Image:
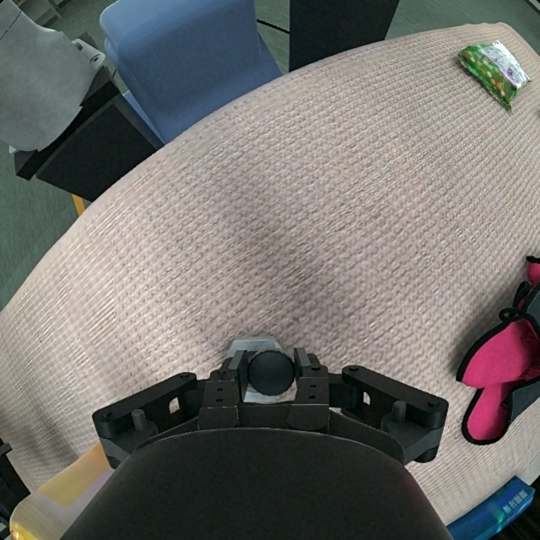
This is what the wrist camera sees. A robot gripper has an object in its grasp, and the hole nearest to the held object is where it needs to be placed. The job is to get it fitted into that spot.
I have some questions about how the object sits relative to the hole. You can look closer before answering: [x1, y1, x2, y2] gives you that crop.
[220, 270, 370, 420]
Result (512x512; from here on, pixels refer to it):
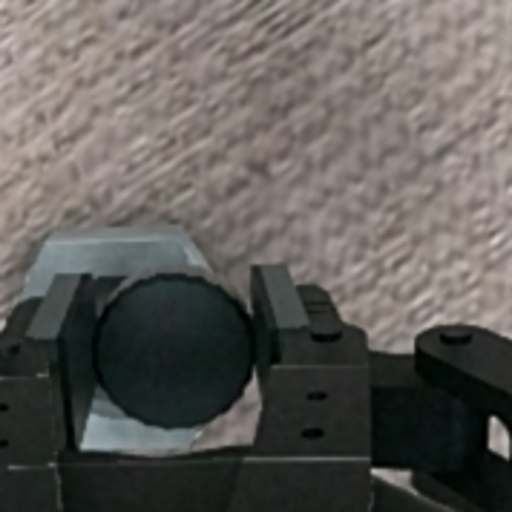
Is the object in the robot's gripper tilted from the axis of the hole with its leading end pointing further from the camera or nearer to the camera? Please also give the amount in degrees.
7° further
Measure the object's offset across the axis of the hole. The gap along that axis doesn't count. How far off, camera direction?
11.3 mm too close to the camera.
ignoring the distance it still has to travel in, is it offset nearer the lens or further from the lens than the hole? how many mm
nearer the lens, 11.3 mm
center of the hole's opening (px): [118, 349]
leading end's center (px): [175, 338]
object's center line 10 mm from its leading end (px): [174, 348]
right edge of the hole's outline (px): [195, 365]
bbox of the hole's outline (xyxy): [41, 275, 197, 419]
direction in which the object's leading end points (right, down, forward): [0.03, 0.17, 0.99]
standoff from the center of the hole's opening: 16.8 mm
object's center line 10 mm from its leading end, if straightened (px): [173, 354]
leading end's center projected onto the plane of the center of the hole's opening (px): [178, 313]
